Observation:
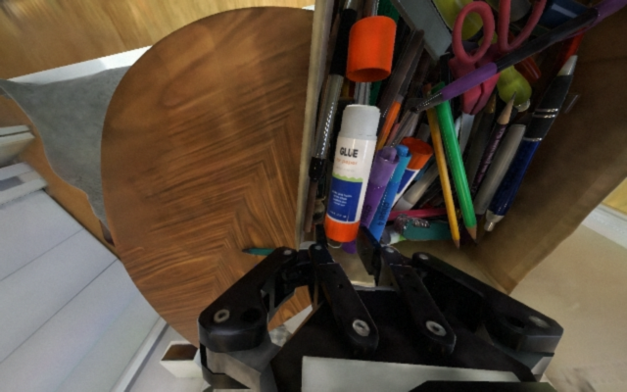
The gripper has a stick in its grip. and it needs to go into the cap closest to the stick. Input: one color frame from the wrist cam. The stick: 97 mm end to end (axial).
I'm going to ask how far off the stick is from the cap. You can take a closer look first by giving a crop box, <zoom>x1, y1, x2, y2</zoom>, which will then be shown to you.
<zoom>220, 20, 440, 240</zoom>
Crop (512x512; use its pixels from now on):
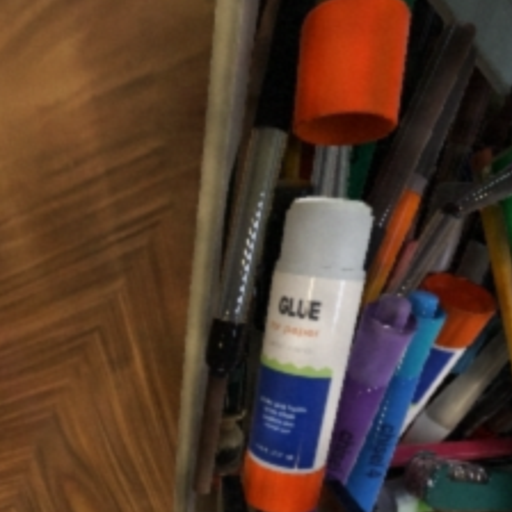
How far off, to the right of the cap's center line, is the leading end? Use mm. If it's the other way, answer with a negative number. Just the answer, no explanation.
-1.6
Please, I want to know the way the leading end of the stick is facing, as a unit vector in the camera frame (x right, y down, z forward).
[0.10, -0.94, -0.32]
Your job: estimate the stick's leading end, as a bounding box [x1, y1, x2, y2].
[292, 196, 372, 208]
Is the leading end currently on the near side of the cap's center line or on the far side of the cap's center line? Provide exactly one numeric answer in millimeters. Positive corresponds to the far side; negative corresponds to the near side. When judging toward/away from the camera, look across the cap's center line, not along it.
-2.5
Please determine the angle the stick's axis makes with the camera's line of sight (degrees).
83 deg
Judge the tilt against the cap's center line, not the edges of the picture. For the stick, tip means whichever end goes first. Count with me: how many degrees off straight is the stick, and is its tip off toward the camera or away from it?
4 degrees, toward the camera.
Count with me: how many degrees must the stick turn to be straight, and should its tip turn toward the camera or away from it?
4 degrees, away from the camera.
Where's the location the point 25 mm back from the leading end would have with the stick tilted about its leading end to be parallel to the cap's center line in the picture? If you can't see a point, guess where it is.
[323, 293]
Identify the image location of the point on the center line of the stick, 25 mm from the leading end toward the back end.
[316, 292]
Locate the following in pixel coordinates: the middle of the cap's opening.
[343, 130]
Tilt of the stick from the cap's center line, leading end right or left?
Right
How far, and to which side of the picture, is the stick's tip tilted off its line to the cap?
5° to the right
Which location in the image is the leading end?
[331, 202]
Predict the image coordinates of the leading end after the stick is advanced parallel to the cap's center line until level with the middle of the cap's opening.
[337, 127]
